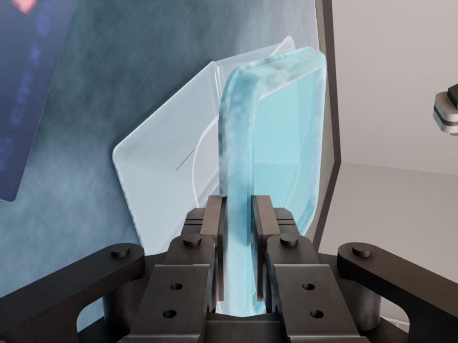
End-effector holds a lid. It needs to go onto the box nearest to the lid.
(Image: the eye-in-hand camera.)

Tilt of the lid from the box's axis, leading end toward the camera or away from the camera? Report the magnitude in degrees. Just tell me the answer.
1 degree toward
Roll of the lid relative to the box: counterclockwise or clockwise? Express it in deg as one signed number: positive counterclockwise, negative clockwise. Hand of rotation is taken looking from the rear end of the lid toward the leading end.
-16
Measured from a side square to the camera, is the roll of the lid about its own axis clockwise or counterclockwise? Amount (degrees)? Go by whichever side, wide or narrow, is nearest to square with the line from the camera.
20 degrees counterclockwise
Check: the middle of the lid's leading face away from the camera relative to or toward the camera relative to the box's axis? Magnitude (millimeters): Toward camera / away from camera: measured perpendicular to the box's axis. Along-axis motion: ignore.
9.4 mm toward
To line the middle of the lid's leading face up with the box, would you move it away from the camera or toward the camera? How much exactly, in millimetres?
9.4 mm away
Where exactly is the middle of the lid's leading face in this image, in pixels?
(277, 167)
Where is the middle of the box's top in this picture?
(262, 169)
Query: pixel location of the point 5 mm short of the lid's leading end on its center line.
(287, 169)
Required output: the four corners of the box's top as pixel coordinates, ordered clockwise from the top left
(294, 26), (301, 177), (224, 340), (182, 152)
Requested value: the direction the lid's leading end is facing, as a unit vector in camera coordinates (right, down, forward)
[-0.92, -0.12, 0.37]
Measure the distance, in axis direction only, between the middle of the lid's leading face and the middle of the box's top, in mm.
11.1
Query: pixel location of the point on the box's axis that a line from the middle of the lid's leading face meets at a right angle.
(282, 172)
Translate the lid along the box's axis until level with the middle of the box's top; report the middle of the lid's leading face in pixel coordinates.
(257, 165)
